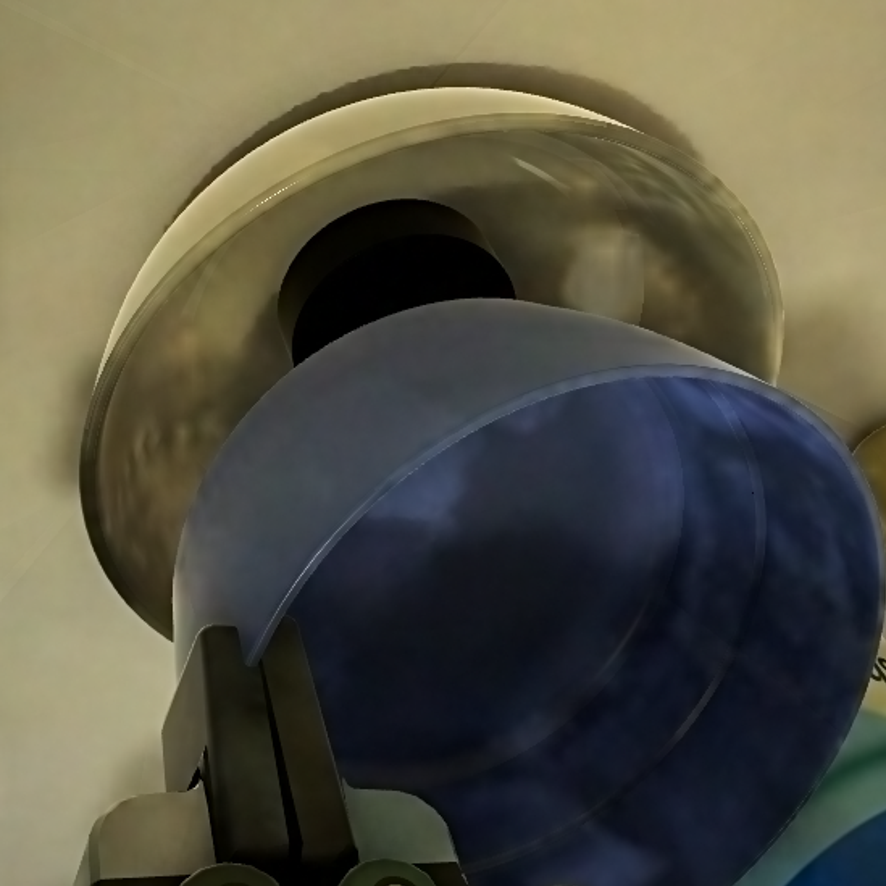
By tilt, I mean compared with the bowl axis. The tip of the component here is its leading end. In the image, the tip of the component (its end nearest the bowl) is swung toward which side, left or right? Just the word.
left

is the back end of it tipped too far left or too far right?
right

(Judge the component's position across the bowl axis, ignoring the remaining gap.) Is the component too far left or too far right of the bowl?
left

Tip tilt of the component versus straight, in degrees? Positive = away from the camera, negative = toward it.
+14.7°

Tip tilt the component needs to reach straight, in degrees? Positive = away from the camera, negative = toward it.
-14.7°

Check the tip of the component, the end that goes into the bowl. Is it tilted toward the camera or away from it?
Away from it

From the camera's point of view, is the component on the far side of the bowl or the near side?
The near side

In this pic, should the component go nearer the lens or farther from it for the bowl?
Farther
